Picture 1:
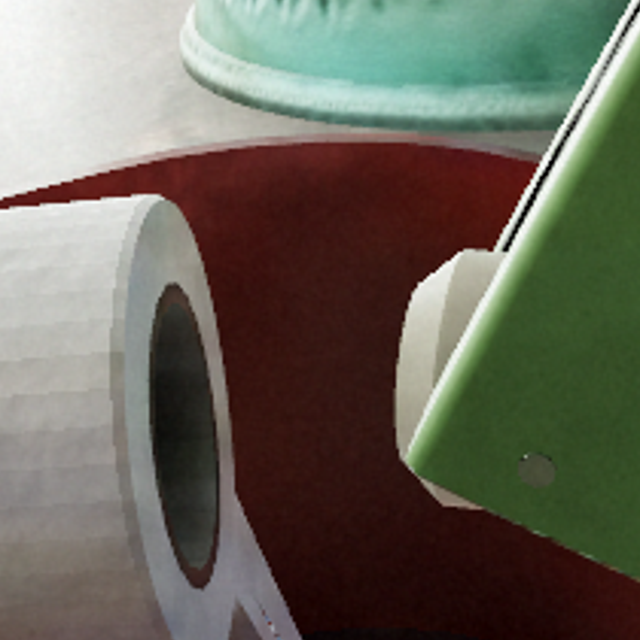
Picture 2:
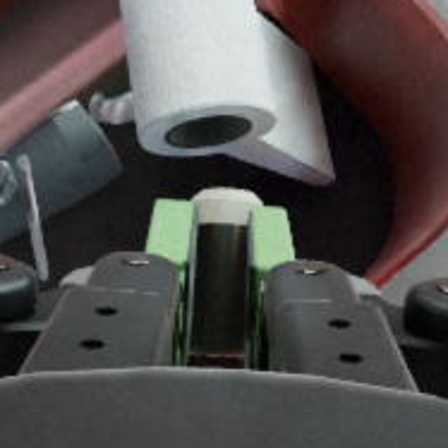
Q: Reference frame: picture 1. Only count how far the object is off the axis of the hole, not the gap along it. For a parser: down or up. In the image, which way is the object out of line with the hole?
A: up
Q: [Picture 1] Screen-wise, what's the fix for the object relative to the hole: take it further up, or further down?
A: Take it further down on the screen.
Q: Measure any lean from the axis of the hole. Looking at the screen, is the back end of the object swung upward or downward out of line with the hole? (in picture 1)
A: downward
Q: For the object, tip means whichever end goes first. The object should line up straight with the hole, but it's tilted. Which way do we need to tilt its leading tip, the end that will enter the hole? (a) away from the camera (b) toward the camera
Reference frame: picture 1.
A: b
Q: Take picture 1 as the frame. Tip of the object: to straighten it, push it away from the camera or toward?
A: Toward
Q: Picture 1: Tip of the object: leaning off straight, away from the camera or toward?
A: Away
